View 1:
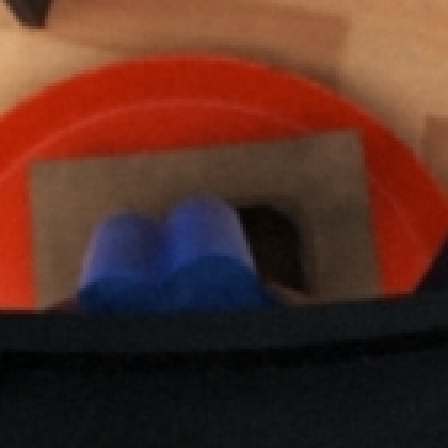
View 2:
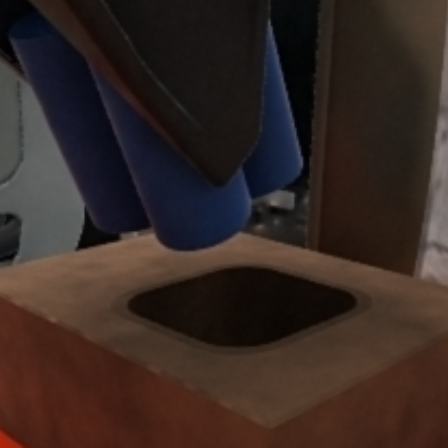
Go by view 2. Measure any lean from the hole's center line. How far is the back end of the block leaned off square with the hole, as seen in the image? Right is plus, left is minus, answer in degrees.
-14°

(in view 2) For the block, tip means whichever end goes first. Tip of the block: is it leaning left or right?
Right.

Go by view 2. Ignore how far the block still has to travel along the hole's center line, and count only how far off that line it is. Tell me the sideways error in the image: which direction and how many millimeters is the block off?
Left, 8.1 mm

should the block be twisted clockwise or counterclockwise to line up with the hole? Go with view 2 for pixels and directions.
clockwise

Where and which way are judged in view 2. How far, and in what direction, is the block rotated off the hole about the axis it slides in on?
7 degrees counterclockwise

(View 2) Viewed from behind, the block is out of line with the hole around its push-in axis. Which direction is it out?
Counterclockwise

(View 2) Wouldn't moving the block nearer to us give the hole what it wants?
Yes

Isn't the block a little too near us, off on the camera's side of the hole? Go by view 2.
No

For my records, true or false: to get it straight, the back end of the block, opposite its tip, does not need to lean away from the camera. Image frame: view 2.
False

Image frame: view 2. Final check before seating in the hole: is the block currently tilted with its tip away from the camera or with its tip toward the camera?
It is tilted with its tip 18° away from the camera.
